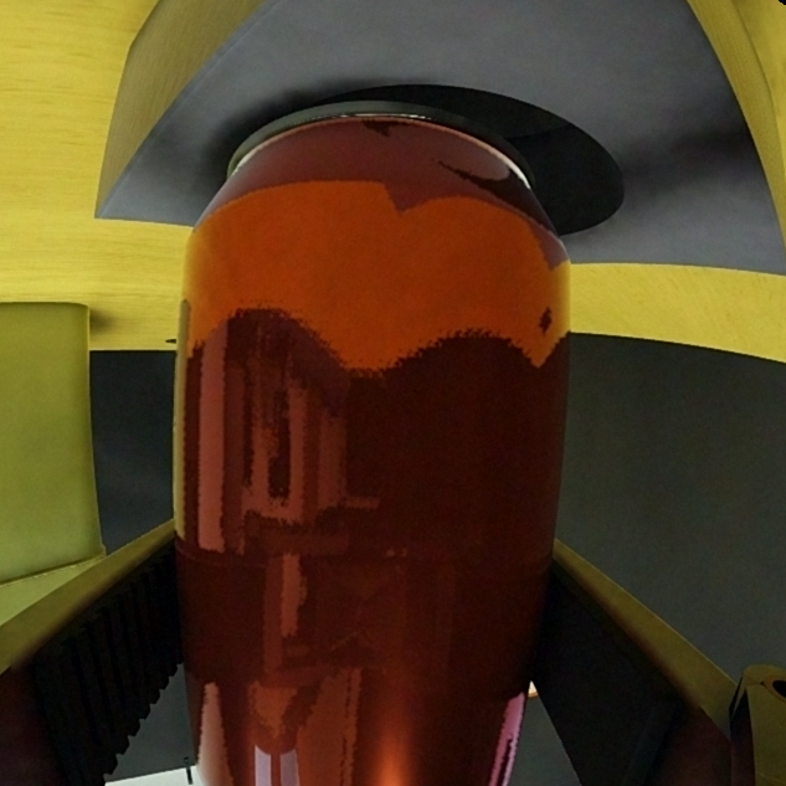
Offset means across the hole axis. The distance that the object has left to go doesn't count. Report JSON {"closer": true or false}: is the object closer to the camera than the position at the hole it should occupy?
{"closer": true}
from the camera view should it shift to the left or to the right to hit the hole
to the right
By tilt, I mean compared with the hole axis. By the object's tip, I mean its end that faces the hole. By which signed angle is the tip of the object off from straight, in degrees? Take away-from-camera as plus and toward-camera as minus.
+4.1°
